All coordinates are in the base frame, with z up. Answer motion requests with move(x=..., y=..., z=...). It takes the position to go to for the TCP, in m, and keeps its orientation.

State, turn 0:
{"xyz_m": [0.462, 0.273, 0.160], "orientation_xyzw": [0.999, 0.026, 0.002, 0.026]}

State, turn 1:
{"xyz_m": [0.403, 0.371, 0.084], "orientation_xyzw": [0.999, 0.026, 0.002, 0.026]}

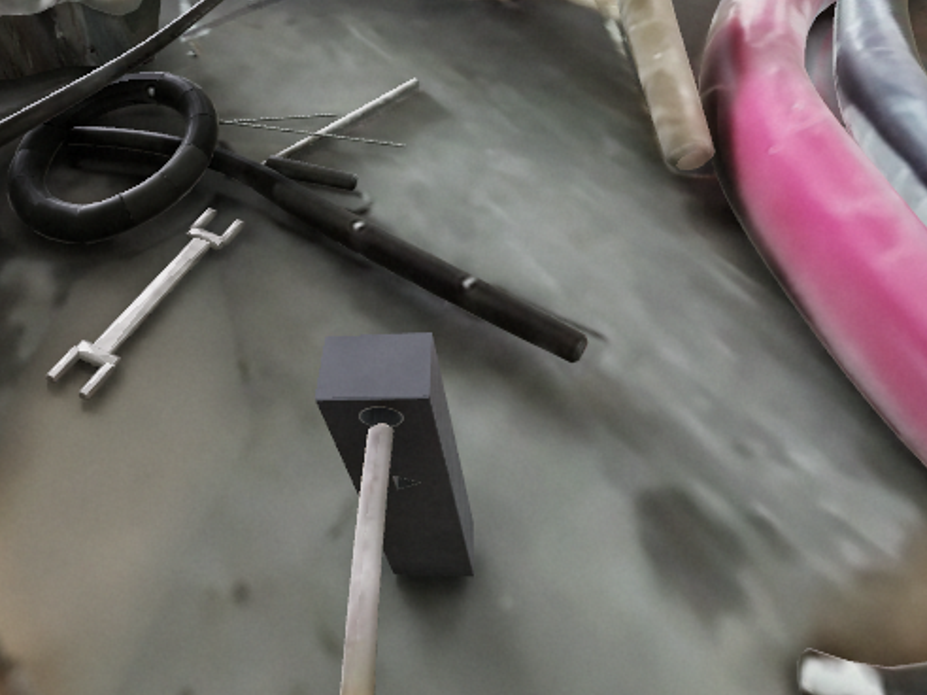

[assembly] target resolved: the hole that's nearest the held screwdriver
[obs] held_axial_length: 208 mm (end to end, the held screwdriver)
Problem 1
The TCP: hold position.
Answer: move(x=0.403, y=0.371, z=0.084)
